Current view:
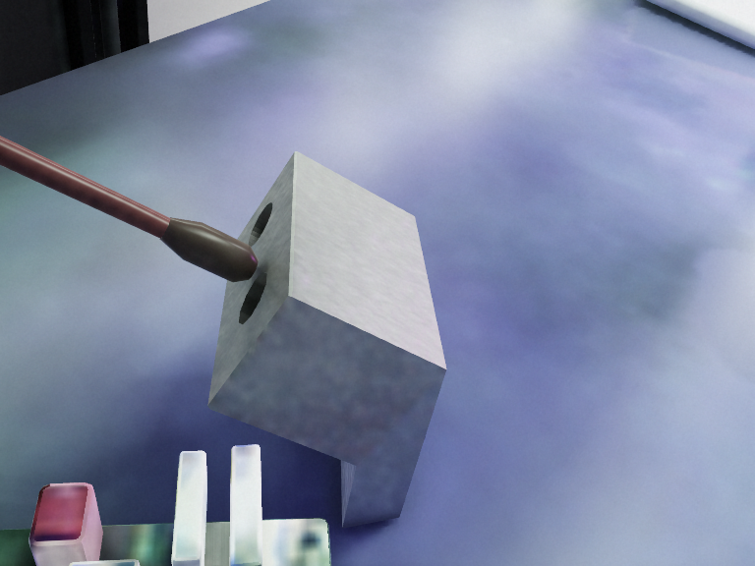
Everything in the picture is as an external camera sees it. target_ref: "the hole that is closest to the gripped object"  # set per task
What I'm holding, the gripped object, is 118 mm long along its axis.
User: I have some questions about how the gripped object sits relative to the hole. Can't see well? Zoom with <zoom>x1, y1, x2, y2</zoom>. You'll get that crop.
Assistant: <zoom>100, 180, 330, 410</zoom>
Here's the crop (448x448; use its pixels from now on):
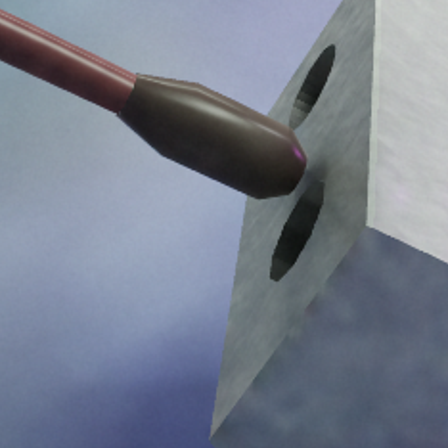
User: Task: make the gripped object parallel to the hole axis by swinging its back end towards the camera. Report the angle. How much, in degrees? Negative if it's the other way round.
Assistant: 0
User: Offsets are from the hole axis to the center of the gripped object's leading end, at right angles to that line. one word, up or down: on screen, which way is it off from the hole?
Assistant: up
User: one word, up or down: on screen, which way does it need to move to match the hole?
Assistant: down
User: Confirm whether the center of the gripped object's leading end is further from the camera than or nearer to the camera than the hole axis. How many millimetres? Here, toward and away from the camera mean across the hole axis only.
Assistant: Further, 6 mm
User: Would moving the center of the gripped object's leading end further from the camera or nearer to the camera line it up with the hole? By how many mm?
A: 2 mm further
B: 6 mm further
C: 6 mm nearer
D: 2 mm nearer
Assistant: C
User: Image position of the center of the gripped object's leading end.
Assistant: (296, 174)
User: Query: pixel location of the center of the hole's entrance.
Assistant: (297, 230)
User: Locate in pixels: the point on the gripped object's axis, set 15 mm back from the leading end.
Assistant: (170, 115)
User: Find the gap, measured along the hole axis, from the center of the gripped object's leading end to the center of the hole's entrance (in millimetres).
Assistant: 1 mm
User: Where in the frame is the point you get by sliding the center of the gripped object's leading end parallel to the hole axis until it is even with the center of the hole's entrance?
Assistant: (307, 179)
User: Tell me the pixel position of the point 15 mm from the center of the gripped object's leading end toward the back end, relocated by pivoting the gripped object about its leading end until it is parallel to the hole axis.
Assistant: (170, 115)
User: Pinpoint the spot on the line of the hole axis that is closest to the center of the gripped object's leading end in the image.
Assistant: (286, 225)
